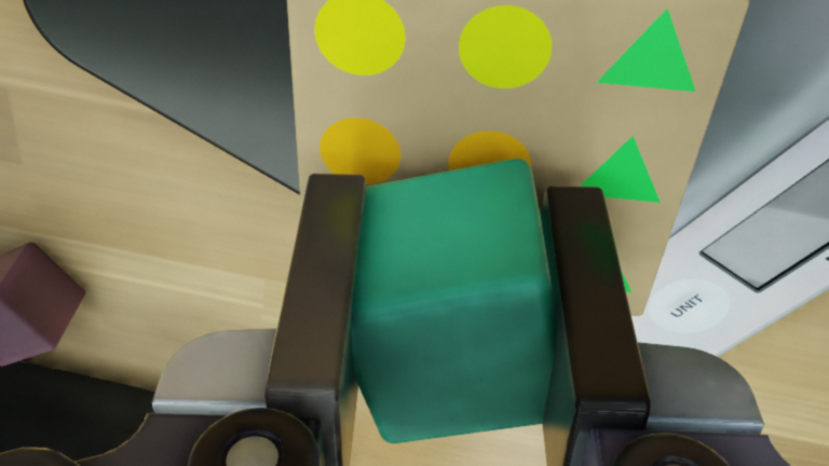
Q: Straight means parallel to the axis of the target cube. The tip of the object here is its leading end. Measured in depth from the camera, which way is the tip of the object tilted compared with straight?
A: Away from the camera
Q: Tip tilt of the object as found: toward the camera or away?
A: As found, the tip is tilted 2° away from the camera.
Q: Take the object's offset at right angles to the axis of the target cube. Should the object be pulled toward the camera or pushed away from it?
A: pulled
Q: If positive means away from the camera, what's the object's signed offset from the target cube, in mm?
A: +9.8 mm
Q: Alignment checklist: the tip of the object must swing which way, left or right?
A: right
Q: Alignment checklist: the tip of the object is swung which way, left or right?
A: left
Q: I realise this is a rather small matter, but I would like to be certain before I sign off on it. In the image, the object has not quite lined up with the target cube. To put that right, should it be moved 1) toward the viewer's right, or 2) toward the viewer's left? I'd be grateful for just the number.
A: 1
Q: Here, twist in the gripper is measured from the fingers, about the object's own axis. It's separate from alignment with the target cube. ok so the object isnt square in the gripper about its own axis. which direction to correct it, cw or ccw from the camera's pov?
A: cw
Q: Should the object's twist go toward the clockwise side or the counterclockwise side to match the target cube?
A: clockwise
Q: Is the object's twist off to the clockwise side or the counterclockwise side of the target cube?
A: counterclockwise
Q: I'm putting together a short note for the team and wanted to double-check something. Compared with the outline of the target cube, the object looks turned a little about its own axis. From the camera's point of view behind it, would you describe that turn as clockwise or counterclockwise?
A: Counterclockwise
